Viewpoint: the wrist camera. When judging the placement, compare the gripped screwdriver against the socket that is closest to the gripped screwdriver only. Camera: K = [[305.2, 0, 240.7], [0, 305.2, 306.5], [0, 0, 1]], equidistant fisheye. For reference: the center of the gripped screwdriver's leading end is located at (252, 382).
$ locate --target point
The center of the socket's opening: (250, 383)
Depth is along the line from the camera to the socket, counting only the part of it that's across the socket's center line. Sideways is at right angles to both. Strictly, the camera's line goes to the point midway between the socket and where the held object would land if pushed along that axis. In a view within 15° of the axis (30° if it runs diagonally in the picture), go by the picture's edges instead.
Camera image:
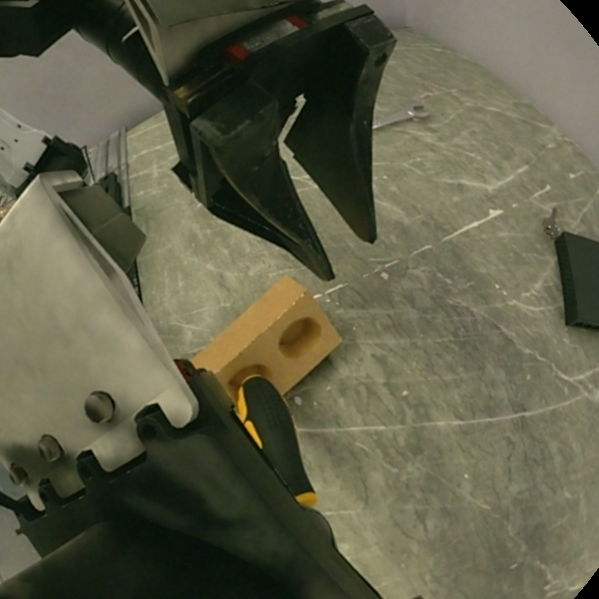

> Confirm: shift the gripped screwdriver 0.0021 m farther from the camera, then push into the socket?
No. Swing the gripped screwdriver's tail end 8.1° right and 2.6° closer to the camera, pivoting on its leading end. Then make that move, and slide it straight in.
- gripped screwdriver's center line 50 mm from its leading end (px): (273, 436)
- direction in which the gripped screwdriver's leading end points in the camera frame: [-0.23, -0.49, 0.84]
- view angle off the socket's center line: 43.3°
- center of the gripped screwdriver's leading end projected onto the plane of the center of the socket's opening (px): (251, 380)
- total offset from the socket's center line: 0.0029 m
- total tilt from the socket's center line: 8.5°
